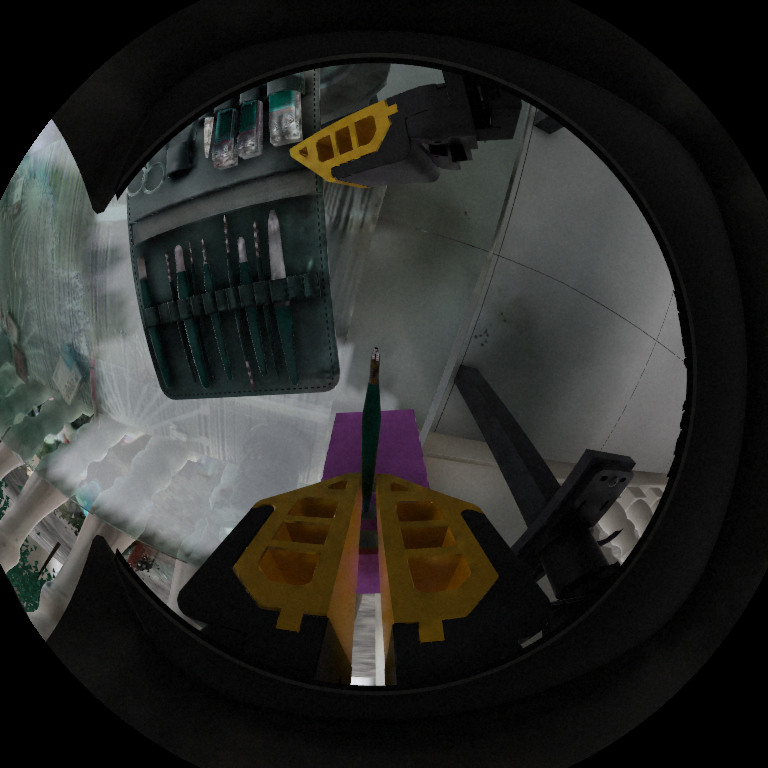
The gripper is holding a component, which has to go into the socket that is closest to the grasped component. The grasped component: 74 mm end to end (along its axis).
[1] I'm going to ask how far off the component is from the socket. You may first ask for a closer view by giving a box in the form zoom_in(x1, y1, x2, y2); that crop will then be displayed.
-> zoom_in(340, 460, 440, 560)
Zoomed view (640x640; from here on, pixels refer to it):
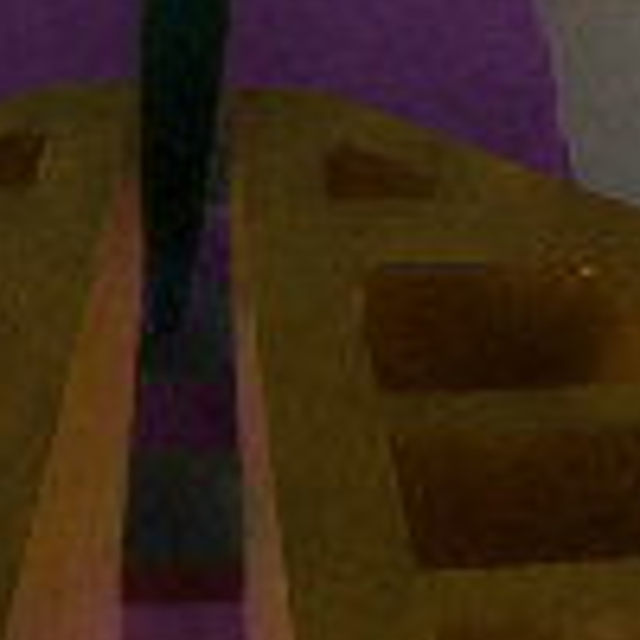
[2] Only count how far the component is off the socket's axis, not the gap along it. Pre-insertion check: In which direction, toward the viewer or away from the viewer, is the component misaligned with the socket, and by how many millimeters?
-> Toward the viewer, 1.8 mm
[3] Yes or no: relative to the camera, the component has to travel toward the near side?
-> No
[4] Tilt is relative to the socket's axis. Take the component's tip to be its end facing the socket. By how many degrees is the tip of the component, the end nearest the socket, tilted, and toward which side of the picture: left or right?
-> 5.0° to the left
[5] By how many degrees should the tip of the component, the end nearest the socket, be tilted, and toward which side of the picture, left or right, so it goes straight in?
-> 5.0° to the right
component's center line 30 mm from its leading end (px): [182, 60]
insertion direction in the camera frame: [0.05, 0.90, 0.43]
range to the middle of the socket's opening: 12.1 cm
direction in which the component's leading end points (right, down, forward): [-0.08, 0.78, 0.63]
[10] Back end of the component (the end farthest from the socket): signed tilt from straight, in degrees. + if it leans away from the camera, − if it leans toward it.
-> -14.3°
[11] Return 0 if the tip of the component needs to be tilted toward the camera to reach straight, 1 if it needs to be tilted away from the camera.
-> 0
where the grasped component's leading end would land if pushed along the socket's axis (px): [168, 350]
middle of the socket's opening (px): [172, 328]
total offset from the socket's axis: 1.9 mm
